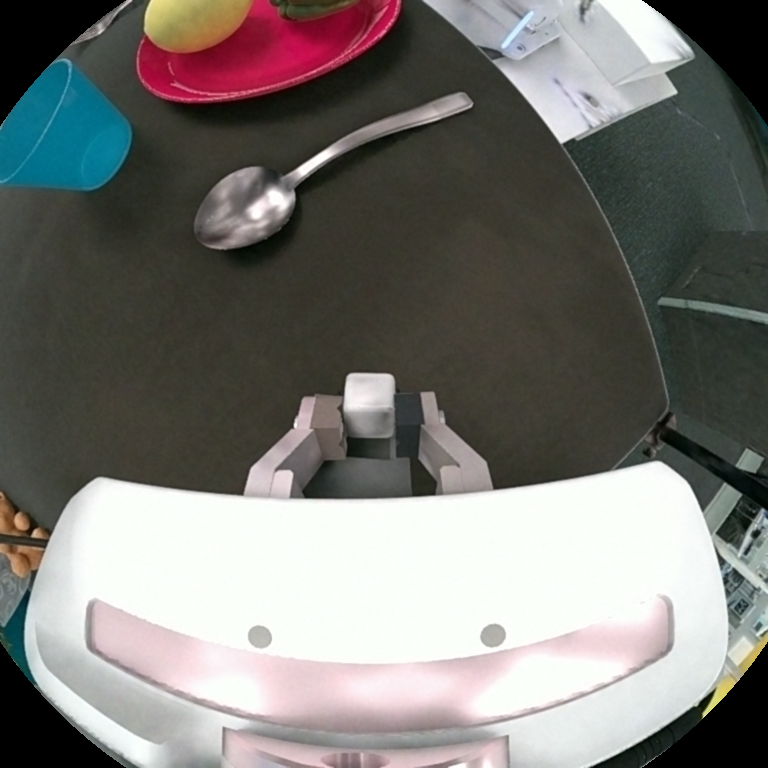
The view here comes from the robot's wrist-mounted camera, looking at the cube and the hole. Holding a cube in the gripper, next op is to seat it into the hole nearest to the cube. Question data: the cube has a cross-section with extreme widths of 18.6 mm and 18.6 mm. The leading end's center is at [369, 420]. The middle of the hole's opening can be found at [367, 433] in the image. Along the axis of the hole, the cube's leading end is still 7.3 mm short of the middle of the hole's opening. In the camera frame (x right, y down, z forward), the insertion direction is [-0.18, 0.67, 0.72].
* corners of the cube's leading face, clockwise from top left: [349, 403], [391, 404], [392, 439], [346, 439]
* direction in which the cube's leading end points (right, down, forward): [-0.04, 0.71, 0.71]
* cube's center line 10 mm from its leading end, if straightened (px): [373, 405]
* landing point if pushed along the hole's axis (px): [367, 430]

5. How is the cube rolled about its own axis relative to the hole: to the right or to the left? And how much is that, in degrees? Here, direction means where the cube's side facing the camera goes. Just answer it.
0°

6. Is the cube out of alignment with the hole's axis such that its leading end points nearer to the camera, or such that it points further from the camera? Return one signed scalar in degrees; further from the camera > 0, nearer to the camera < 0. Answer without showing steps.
-1

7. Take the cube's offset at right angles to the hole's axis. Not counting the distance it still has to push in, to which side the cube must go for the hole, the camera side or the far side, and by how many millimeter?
To the camera side, 1.6 mm.

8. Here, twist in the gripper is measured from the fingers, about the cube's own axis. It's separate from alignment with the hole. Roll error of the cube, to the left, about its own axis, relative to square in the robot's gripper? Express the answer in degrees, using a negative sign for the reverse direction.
0

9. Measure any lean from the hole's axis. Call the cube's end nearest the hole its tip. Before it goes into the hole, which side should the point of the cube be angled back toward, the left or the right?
It should be angled back toward the left.

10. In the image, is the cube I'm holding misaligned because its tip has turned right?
Yes
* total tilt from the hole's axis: 8°
